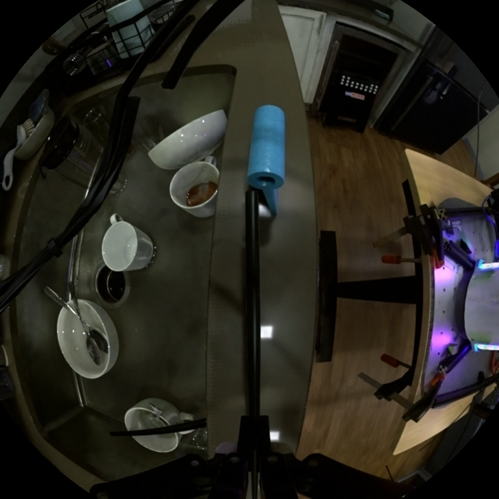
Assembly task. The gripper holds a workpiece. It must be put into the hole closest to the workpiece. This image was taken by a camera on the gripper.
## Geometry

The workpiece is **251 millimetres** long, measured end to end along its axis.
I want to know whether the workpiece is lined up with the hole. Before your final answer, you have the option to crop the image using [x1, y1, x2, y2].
[210, 150, 310, 250]
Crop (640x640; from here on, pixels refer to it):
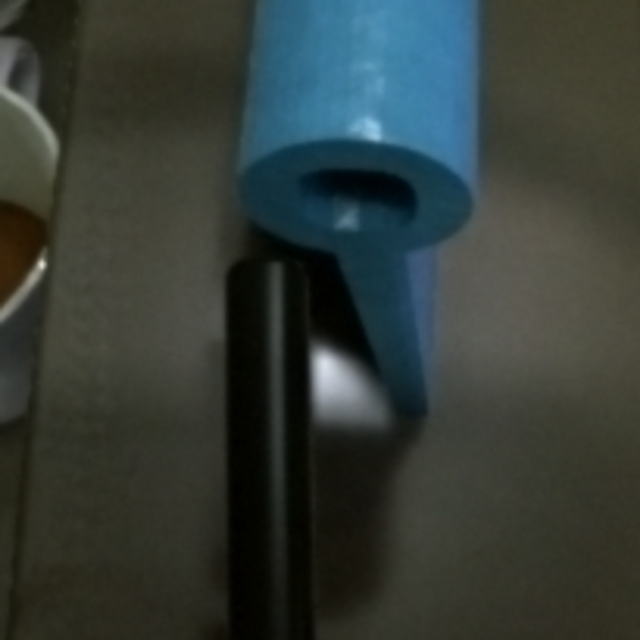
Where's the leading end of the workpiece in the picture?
[266, 267]
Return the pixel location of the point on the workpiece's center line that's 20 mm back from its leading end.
[269, 466]
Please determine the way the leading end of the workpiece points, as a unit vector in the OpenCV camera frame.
[-0.01, -0.98, 0.18]
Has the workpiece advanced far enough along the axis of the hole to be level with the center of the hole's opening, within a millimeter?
No
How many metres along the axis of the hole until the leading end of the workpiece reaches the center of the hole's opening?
0.0071 m
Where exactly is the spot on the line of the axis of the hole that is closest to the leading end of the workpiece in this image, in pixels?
[350, 266]
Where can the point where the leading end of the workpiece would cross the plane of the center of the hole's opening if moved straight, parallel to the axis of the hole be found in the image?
[272, 203]
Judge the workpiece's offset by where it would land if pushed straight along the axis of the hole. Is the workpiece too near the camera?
No
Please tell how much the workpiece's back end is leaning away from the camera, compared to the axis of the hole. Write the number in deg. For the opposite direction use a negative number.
0
